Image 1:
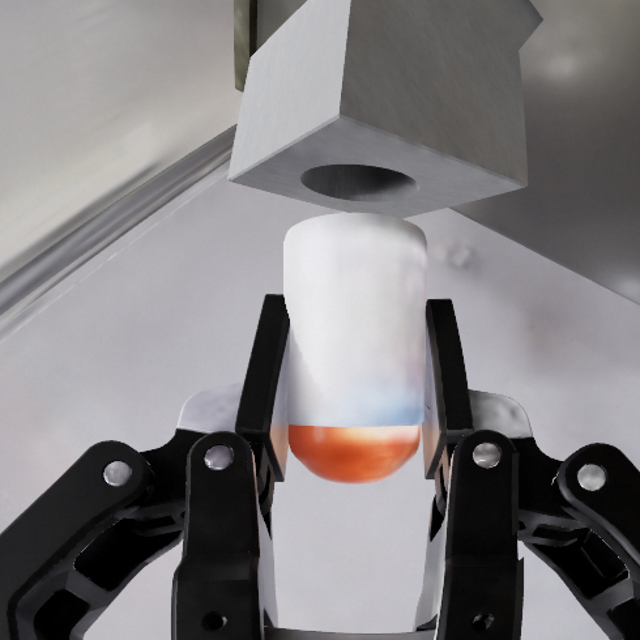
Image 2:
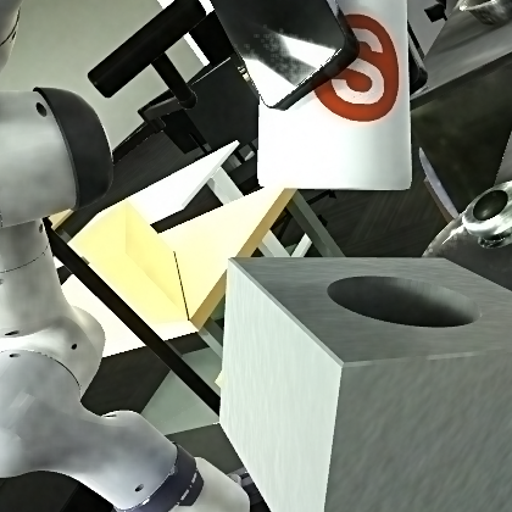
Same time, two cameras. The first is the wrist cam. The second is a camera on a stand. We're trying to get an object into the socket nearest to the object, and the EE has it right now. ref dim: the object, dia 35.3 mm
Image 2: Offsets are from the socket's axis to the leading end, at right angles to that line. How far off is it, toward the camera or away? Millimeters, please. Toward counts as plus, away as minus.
-9.7 mm
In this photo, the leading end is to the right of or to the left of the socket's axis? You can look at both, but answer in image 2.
left
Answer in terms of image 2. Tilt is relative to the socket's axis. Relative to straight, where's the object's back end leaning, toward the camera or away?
It's leaning away from the camera.
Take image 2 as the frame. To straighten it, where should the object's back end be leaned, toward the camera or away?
It should be leaned toward the camera.
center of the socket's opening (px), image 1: (359, 185)
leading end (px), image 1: (355, 239)
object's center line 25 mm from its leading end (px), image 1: (355, 339)
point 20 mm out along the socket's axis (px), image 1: (354, 250)
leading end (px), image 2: (335, 188)
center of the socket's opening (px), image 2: (404, 299)
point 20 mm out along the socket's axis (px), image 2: (418, 212)
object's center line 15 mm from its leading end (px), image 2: (335, 120)
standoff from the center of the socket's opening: 21.2 mm
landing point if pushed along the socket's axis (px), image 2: (325, 276)
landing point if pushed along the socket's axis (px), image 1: (362, 160)
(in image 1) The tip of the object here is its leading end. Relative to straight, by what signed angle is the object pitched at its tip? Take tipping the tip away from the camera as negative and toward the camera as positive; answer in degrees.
-10.1°
